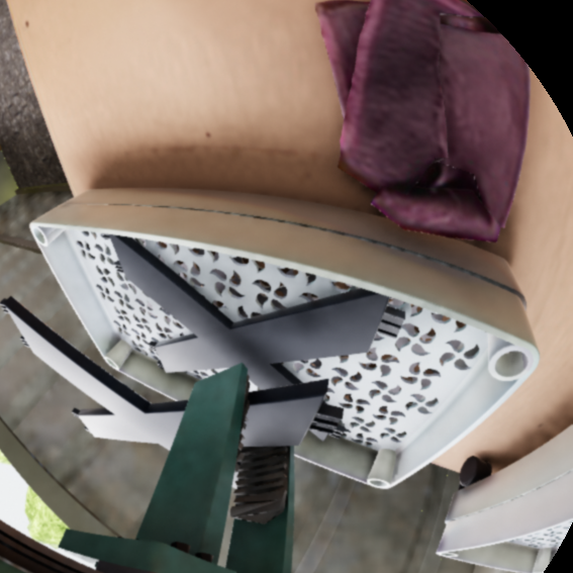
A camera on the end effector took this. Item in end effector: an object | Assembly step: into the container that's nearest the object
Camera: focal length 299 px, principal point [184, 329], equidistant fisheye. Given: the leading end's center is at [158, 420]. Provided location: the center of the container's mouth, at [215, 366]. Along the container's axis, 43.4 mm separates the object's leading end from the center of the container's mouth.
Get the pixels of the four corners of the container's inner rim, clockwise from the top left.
[29, 225], [539, 354], [383, 489], [109, 364]
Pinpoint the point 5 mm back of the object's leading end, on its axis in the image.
[154, 427]
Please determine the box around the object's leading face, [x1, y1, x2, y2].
[3, 292, 356, 499]
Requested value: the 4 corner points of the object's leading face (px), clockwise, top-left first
[3, 292], [356, 382], [280, 499], [91, 427]
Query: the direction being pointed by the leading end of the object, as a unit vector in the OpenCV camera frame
[0.41, -0.67, 0.62]
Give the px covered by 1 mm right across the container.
1.7
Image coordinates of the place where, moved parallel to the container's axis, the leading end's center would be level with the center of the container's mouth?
[198, 366]
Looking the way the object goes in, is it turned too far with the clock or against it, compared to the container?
With it
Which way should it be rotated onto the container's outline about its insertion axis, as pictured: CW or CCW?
CCW
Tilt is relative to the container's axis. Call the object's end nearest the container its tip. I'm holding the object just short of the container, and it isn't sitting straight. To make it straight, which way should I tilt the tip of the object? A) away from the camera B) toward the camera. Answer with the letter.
B
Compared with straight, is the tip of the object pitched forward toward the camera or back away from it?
The tip is pitched back away from the camera.
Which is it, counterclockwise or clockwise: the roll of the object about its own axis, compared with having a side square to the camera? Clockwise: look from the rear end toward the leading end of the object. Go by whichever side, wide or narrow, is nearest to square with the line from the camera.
Counterclockwise
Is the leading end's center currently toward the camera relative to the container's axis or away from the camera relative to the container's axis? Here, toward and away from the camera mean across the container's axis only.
Away
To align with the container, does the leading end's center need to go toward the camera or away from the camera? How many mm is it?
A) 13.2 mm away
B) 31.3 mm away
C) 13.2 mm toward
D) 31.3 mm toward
C
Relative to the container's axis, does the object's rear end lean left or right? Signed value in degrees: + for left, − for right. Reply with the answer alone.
-7
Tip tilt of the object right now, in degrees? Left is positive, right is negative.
+7°
